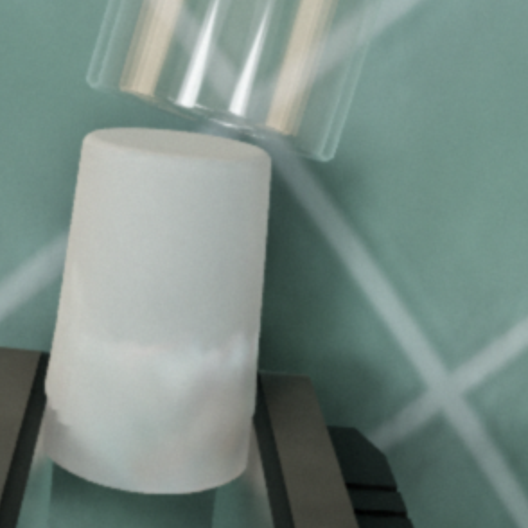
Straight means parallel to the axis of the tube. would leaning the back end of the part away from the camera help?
no
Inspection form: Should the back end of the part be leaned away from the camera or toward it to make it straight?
The back end should be leaned 4° toward the camera.
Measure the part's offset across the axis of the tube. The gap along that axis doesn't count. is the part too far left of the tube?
yes
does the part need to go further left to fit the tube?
no
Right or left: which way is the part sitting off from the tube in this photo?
left
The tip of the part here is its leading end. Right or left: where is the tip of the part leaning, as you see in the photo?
left
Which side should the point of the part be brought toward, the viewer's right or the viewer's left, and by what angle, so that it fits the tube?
The viewer's right, 11°
